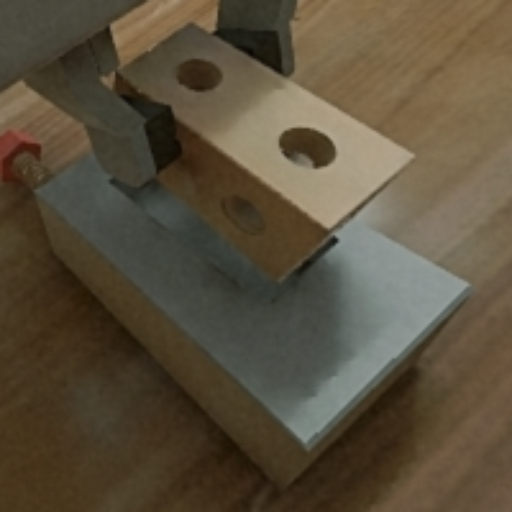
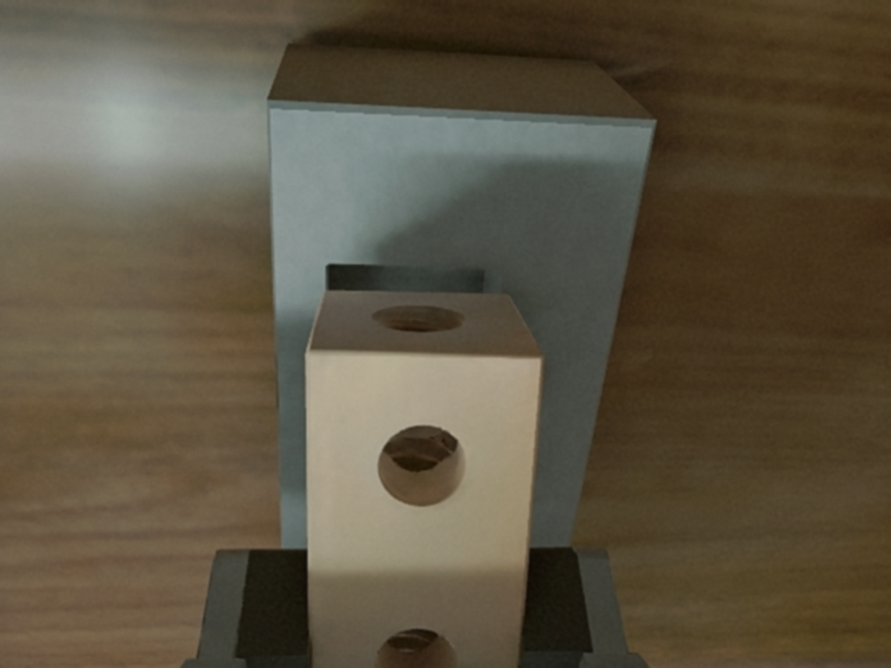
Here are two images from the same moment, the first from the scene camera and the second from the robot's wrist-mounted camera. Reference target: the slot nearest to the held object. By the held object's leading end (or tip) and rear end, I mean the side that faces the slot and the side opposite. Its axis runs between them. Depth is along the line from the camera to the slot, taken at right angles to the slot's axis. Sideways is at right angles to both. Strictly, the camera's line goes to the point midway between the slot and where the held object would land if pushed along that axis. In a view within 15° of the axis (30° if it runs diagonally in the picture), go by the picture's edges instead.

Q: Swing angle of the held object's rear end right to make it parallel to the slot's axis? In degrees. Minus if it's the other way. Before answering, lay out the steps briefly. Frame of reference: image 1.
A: Leading end at (217, 174)
30 mm back along its center line: (249, 108)
If it were straight, that would be at (222, 96)
The difference has a component of 26.6 px right
At about 4.59 px/mm, that's 26.6 / 4.59 = 5.8 mm
Its rear end leans asin(5.8 / 30) = 11° that way, so its leading end points left
So: -11
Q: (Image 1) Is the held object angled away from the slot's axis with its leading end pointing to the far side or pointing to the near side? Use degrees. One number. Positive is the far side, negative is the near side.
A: 7
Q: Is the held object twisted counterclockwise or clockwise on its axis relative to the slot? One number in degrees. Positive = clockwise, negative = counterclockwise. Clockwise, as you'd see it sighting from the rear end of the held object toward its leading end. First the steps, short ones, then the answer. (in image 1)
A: Across its leading end, its midline runs from (139, 113) to (315, 251)
Matched to the slot, that would run from (141, 112) to (314, 252)
So it's rolled about 1° counterclockwise
So: -1
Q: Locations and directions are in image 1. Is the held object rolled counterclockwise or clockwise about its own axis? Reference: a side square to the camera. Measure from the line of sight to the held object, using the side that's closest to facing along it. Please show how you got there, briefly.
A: Across its leading end, its midline runs from (139, 113) to (315, 251)
Square to the camera, that would run from (119, 134) to (335, 221)
So it's rolled about 21° clockwise
So: clockwise
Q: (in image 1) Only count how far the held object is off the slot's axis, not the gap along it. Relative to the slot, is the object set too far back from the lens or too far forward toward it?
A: Too far forward toward the lens, 1.2 mm.
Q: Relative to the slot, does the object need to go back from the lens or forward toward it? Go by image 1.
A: Back from the lens, 1.2 mm.
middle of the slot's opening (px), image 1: (209, 206)
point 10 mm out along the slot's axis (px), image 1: (210, 187)
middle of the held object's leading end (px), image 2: (411, 467)
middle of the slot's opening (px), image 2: (406, 414)
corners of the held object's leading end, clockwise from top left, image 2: (322, 289), (510, 293), (488, 620), (323, 622)
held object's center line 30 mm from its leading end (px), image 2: (419, 569)
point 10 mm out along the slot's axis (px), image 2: (409, 448)
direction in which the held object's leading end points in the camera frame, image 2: [-0.07, -0.30, 0.95]
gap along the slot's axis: 17.7 mm
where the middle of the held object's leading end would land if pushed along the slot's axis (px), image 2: (406, 406)
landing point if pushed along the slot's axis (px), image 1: (214, 210)
